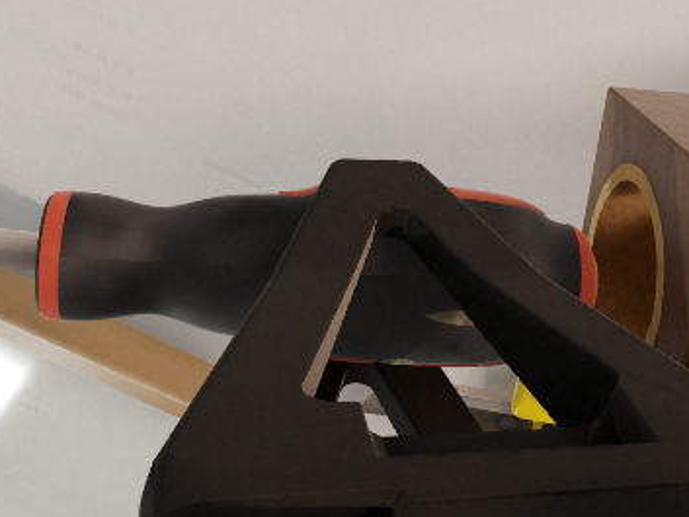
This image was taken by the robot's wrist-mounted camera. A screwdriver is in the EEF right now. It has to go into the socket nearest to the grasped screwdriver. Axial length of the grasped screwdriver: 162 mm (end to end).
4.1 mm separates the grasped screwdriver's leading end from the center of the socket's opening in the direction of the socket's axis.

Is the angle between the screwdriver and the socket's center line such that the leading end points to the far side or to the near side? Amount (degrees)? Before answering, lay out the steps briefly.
If it were straight, the screwdriver would be seen about 70° from end-on
It's seen about 71° from end-on
Its back end leans 71 - 70 = 1° to the far side, so its leading end points to the near side
Answer: Near side, 1°
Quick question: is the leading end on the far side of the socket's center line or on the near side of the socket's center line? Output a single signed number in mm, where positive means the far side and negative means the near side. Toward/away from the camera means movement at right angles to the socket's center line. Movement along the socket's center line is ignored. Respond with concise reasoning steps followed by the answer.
Leading end at (591, 285), socket at (620, 273)
Gap along the axis ≈ 4.1 mm
Pushed straight in, it lands at (614, 286)
Its miss has a component of 5.8 px to the far side
Scale that way ≈ 2.15 px/mm
Offset = 5.8 / 2.15 = 2.7 mm
Answer: 2.7
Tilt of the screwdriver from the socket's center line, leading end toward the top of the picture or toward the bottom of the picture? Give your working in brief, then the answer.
Leading end at (591, 285)
50 mm back along its center line: (290, 262)
If it were straight, that would be at (289, 274)
The difference has a component of 11.2 px toward the top of the picture
At about 6.4 px/mm, that's 11.2 / 6.4 = 1.7 mm
Its back end leans asin(1.7 / 50) = 2° that way, so its leading end points toward the bottom of the picture
Answer: Down
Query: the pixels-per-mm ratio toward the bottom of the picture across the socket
6.0
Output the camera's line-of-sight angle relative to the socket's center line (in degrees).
69°
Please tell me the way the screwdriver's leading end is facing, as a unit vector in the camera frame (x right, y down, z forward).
[0.96, 0.10, 0.25]
